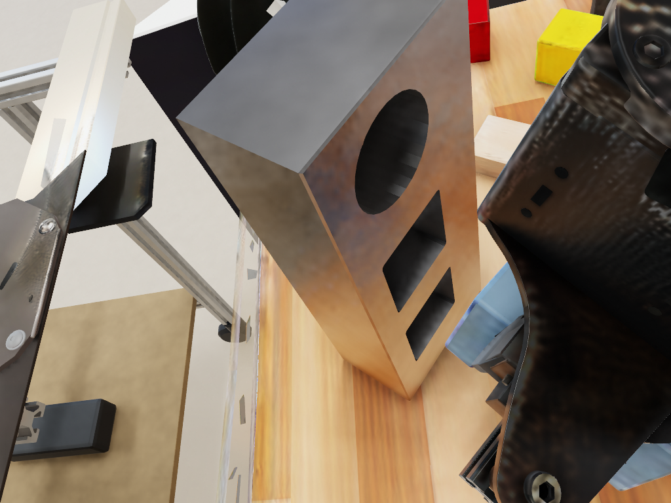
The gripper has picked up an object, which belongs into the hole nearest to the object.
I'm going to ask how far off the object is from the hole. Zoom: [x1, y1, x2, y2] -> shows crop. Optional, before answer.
[270, 130, 550, 410]
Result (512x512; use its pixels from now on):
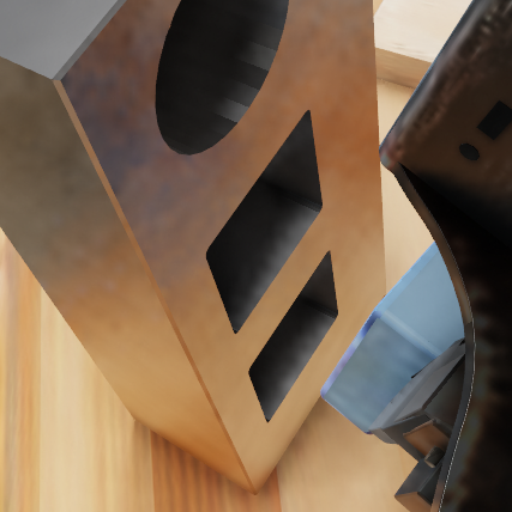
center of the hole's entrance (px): (270, 227)
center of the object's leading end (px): (391, 299)
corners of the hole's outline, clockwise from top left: (309, 106), (323, 206), (234, 336), (204, 253)
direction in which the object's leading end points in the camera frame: [-0.74, -0.60, 0.31]
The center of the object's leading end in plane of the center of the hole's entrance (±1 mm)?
no
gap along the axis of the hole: 24.1 mm
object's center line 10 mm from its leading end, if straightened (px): (448, 327)
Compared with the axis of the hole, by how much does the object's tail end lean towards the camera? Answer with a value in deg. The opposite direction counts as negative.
-9
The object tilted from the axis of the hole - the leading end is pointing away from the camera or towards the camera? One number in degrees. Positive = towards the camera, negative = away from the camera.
9
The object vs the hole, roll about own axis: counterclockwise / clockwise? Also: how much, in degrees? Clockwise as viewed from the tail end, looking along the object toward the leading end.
clockwise, 17°
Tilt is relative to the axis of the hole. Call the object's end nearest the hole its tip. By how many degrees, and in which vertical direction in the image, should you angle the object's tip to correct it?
12° down
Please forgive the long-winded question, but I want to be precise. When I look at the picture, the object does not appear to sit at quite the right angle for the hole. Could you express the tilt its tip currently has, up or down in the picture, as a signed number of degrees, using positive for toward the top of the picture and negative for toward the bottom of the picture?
+12°
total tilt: 15°
